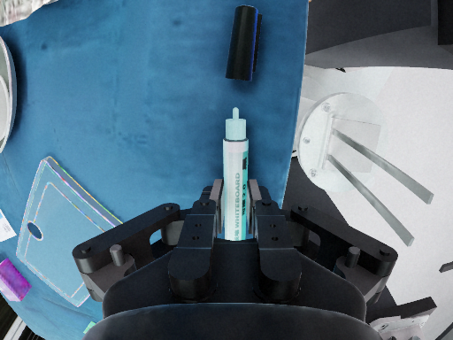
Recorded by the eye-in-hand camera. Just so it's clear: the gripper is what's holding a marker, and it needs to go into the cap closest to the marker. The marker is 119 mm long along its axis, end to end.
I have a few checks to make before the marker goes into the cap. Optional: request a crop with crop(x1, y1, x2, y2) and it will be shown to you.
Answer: crop(160, 50, 290, 180)
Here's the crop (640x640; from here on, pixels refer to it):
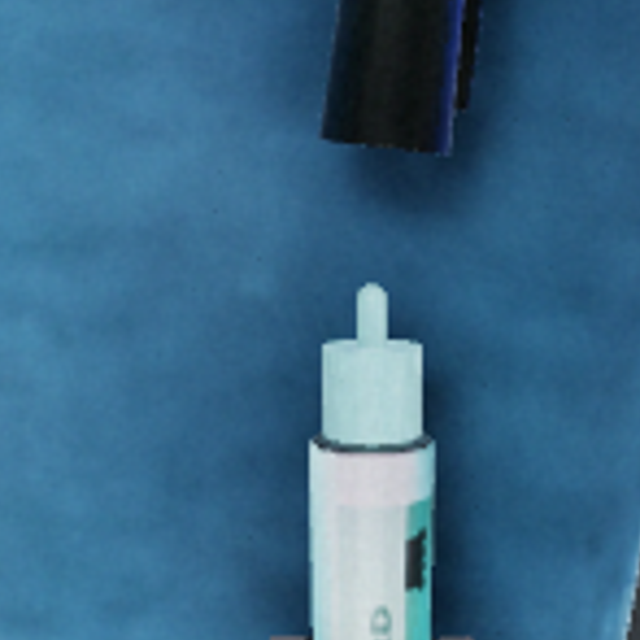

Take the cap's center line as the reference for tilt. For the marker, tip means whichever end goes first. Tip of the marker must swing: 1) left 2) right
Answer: 2

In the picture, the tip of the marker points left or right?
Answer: left

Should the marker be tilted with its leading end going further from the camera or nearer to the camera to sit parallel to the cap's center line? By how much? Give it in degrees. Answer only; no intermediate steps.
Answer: 1° nearer
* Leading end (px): (371, 284)
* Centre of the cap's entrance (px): (383, 147)
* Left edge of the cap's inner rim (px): (327, 141)
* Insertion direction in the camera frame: [0.11, -0.92, -0.38]
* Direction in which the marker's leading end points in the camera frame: [-0.01, -0.93, -0.36]
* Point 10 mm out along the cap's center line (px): (374, 226)
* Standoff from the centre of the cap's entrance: 17.2 mm
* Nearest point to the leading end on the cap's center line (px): (367, 281)
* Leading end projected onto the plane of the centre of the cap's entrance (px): (388, 148)
